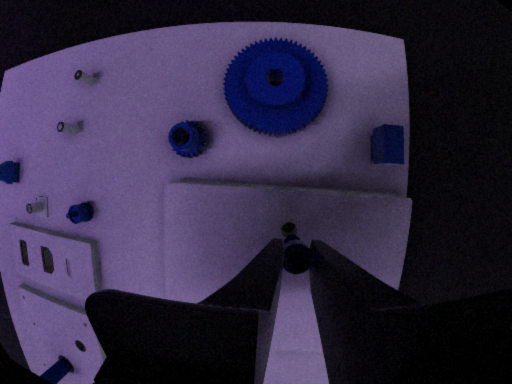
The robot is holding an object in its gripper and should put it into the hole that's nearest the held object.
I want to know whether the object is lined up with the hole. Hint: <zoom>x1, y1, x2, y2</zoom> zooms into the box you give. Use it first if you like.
<zoom>240, 210, 340, 310</zoom>
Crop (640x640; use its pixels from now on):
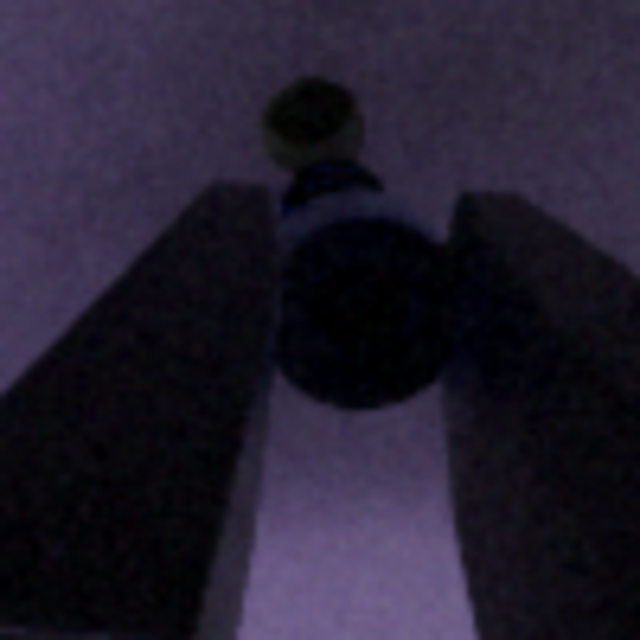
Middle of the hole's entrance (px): x=313, y=129
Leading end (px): x=334, y=207
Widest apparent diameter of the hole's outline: 103 px
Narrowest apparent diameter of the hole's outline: 99 px
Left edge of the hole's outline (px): x=261, y=128
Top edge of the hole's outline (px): x=314, y=78
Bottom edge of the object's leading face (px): x=332, y=258
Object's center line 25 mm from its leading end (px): x=355, y=302
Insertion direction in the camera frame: [0.08, -0.06, 0.99]
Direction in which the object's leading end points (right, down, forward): [0.08, -0.06, 1.00]

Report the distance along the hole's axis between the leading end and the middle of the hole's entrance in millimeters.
Unclear when looking along the axis: probably 13 to 29 mm. A side view would help.
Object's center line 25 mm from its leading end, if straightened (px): x=354, y=305

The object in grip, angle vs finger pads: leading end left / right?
Right

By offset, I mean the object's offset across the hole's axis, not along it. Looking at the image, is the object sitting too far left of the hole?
No

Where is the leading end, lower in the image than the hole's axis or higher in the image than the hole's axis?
Lower

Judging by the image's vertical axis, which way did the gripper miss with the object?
Down
